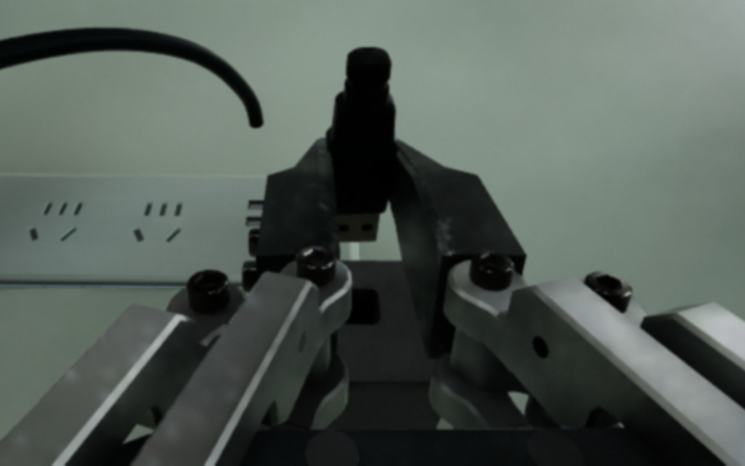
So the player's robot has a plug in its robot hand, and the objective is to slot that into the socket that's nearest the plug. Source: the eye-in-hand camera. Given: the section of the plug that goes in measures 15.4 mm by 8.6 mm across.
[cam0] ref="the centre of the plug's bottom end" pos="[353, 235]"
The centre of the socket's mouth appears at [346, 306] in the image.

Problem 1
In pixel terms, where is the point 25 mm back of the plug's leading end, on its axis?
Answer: [359, 165]

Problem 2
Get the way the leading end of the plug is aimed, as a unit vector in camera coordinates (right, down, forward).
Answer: [-0.01, 0.71, 0.70]

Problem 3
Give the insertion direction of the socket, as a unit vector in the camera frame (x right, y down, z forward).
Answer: [-0.01, 0.72, 0.70]

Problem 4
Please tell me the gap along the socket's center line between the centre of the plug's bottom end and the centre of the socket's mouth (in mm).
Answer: 18

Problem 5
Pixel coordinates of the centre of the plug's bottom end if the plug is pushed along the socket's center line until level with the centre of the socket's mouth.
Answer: [349, 276]

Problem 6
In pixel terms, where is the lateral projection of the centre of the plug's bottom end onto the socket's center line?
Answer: [349, 265]

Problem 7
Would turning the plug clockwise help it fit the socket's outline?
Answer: Yes.

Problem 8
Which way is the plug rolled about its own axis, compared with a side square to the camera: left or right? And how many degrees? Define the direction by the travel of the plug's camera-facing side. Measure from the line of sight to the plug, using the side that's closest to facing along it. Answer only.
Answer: 10° right

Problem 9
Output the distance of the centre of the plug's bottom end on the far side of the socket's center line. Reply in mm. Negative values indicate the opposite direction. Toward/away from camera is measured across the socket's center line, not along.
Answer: 10

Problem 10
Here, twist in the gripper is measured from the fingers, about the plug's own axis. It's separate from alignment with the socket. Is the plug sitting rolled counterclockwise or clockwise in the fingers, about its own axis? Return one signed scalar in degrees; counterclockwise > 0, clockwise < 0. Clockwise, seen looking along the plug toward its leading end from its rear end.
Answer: 2
